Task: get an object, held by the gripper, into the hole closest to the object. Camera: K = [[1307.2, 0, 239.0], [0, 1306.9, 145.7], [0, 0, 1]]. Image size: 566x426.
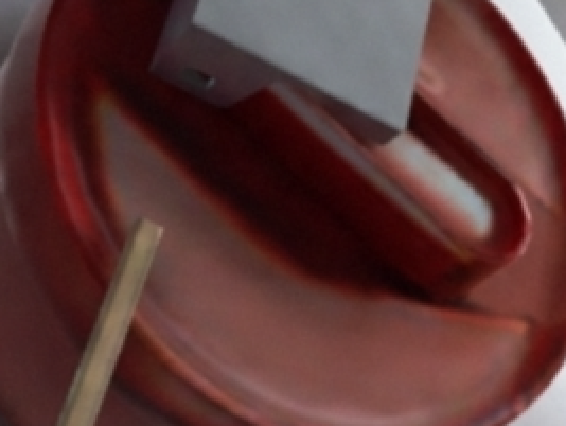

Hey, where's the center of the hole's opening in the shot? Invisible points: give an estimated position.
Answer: (196, 78)
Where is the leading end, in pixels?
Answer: (148, 226)
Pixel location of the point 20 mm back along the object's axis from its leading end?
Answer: (111, 327)
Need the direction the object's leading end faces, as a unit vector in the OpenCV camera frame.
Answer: [0.24, -0.74, 0.63]
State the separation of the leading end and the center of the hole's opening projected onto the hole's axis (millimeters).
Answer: 32.7
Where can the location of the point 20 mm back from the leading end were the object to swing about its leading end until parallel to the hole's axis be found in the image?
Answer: (113, 334)
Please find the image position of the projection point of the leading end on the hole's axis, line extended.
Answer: (146, 231)
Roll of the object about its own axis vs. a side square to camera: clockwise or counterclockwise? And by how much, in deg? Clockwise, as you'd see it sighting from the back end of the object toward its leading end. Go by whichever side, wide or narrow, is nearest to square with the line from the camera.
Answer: Unclear from this view: probably between 35° clockwise and 1° clockwise. A closer look or another angle would help.
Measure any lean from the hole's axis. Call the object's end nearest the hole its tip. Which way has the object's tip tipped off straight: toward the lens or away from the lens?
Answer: Away from the lens, by 5°.
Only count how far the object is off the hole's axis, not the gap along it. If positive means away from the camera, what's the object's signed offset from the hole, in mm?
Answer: -1.8 mm
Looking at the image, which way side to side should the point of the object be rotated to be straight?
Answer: Left
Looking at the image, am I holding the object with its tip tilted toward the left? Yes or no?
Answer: No
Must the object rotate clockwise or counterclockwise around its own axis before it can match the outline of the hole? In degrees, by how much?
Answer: Can't tell exactly from this view: somewhere between 6° clockwise and 28° counterclockwise. A closer look or another angle would help.
